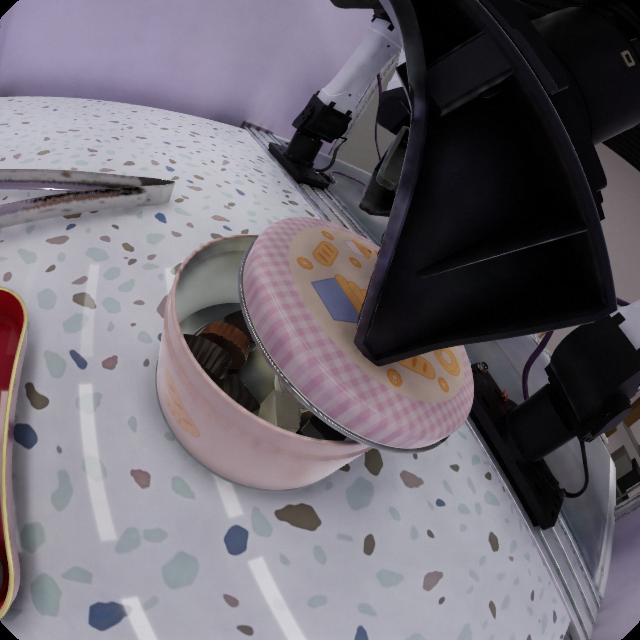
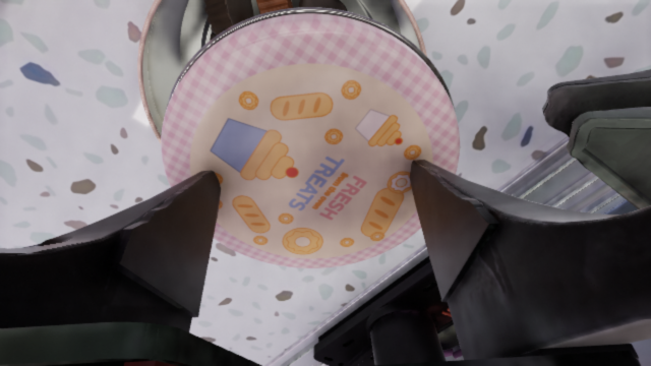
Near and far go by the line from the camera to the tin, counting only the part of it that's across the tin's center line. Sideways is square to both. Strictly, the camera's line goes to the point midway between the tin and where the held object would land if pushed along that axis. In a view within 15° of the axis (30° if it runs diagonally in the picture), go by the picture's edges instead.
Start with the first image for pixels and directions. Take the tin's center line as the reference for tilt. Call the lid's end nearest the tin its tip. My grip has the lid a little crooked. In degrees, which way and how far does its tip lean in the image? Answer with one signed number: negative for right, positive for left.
4.5°
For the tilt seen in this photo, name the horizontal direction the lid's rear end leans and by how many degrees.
Right, 4.5°
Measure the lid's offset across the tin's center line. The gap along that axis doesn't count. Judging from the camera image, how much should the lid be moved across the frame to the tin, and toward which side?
24.7 mm toward the left
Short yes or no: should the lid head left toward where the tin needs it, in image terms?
Yes
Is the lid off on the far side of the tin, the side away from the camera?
Yes
